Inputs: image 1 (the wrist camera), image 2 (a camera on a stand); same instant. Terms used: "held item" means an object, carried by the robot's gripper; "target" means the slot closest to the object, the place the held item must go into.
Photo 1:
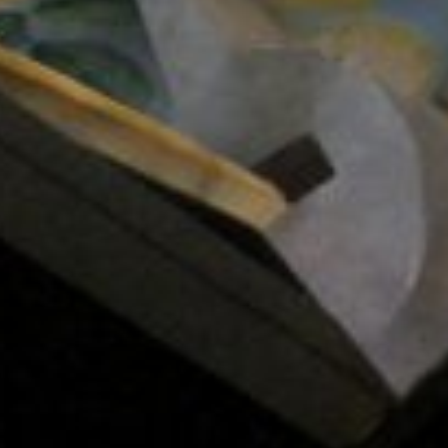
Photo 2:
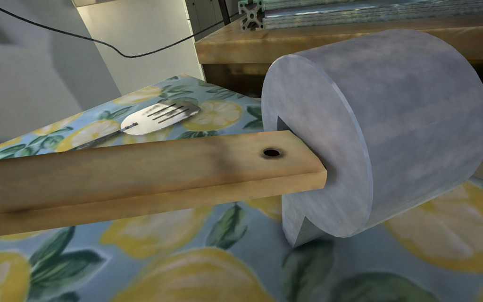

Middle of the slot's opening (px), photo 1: [263, 191]
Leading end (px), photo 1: [239, 233]
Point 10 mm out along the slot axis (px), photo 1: [230, 177]
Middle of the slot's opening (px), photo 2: [297, 149]
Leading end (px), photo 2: [308, 154]
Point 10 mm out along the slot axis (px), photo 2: [272, 158]
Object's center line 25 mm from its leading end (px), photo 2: [232, 163]
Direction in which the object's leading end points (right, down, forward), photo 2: [0.98, -0.10, 0.19]
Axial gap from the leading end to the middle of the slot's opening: 1.6 mm
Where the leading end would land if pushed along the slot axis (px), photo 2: [312, 153]
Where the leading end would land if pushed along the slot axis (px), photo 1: [245, 235]
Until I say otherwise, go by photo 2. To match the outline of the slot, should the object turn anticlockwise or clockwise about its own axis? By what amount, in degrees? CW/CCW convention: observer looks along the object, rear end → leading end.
11 degrees clockwise
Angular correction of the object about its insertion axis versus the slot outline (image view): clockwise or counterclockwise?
clockwise
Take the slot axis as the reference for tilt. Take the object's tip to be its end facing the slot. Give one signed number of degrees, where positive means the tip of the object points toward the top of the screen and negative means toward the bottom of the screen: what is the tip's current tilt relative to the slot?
-12
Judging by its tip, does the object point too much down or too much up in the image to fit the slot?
down
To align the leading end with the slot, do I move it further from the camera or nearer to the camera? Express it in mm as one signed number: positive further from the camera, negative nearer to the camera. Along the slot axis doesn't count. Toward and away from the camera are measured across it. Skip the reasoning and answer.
9.6
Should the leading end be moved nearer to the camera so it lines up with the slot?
No
